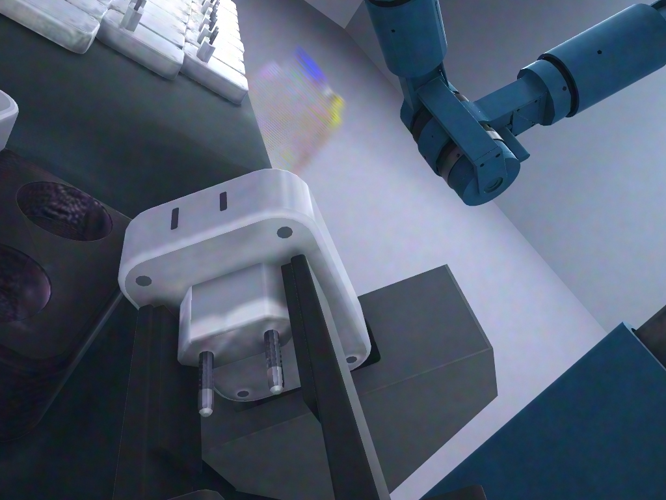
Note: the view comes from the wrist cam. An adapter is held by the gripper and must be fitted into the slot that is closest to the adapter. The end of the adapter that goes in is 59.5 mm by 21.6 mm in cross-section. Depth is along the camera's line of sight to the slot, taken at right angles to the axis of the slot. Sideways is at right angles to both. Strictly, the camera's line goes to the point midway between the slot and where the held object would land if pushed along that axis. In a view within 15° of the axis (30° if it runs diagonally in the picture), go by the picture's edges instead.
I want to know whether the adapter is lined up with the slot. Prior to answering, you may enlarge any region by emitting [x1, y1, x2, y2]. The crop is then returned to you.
[90, 120, 470, 500]
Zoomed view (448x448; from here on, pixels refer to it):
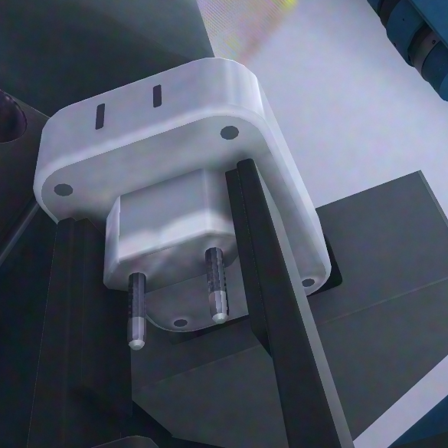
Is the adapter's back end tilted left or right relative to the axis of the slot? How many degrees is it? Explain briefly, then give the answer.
Leading end at (248, 288)
50 mm back along its center line: (188, 196)
If it were straight, that would be at (192, 196)
The difference has a component of 3.8 px left
At about 3.69 px/mm, that's 3.8 / 3.69 = 1.0 mm
Its back end leans asin(1.0 / 50) = 1° that way, so its leading end points right
Answer: 1° left
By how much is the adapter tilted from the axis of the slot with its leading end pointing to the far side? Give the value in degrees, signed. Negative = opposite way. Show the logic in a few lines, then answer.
If it were straight, the adapter would be seen about 36° from end-on
It's seen about 36° from end-on
Its back end leans 36 - 36 = 0°
Answer: 0
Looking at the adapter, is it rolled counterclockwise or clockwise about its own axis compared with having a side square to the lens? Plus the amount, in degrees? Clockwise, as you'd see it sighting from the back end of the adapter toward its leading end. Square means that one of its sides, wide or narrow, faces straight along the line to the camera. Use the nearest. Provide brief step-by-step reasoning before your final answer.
Across its leading end, its midline runs from (184, 308) to (313, 267)
Square to the camera, that would run from (190, 328) to (304, 248)
So it's rolled about 21° clockwise
Answer: 21° clockwise
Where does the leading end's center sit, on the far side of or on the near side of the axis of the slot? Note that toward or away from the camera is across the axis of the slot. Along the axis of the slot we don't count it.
Near side
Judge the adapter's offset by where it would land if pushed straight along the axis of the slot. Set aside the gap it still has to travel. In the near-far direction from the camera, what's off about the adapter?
It's too near the camera.
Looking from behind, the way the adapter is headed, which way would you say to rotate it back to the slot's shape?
Counterclockwise.
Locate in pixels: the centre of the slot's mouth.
(250, 287)
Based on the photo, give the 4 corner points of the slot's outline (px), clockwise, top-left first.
(163, 290), (325, 231), (344, 283), (169, 347)
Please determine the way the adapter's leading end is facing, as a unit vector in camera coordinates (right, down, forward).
[0.29, 0.65, 0.70]
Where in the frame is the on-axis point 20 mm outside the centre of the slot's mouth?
(230, 254)
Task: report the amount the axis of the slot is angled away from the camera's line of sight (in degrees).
36
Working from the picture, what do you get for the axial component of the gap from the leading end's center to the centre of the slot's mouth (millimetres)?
2.6
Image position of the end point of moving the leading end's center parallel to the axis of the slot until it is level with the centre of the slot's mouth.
(251, 292)
